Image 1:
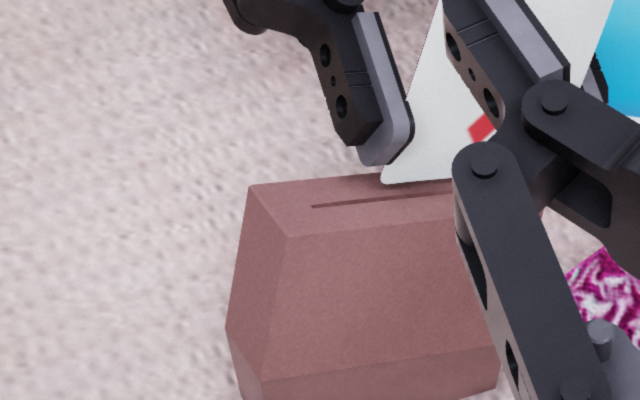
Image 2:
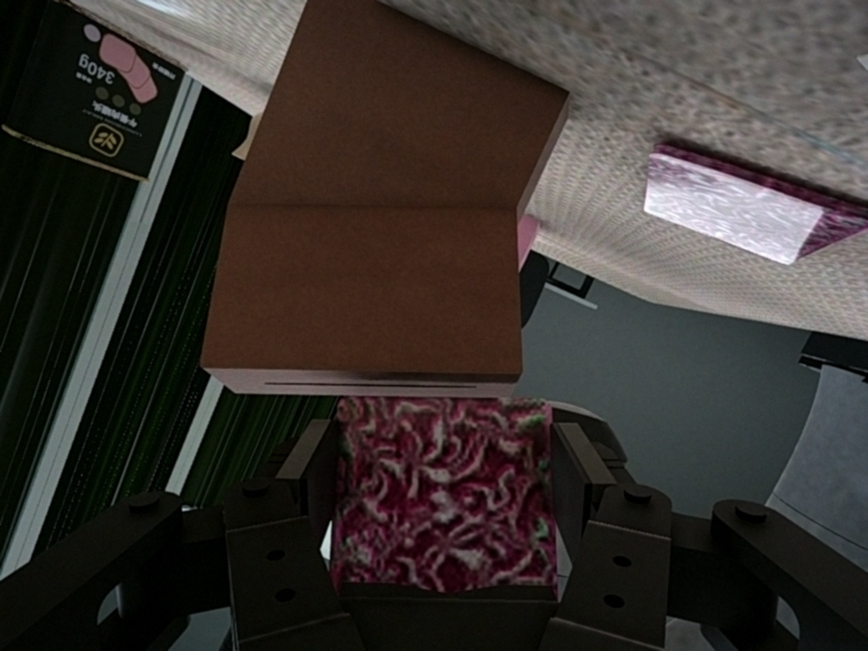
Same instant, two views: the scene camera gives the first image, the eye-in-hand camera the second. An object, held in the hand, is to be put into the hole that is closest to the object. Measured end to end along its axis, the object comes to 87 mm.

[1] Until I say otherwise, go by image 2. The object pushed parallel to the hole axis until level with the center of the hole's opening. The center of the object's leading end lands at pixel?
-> (444, 384)
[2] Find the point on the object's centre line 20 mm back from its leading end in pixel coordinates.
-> (443, 474)
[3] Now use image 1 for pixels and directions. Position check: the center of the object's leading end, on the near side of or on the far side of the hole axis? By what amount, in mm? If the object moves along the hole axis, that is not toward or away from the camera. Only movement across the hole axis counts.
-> far side, 13.6 mm
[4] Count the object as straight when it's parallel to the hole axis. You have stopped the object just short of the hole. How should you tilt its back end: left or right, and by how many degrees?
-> Left, 5°
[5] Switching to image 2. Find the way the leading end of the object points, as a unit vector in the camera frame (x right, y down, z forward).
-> [0.02, -0.97, 0.24]
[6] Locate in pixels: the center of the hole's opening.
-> (369, 385)
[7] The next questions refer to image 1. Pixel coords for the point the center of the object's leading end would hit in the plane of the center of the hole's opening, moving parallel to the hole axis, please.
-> (462, 186)
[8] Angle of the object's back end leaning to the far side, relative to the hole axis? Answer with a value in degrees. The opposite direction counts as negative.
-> -6
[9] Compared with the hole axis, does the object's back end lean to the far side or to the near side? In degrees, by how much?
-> near side, 6°
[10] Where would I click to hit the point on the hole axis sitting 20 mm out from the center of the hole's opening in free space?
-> (418, 134)
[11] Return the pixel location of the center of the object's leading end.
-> (465, 176)
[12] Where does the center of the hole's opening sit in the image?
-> (404, 196)
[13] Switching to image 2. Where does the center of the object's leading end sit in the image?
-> (444, 396)
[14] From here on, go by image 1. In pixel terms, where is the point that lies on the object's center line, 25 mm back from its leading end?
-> (490, 105)
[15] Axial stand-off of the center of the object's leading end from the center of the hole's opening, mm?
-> 3.4 mm
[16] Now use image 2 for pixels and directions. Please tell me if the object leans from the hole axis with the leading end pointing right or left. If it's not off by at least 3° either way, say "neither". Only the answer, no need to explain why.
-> neither
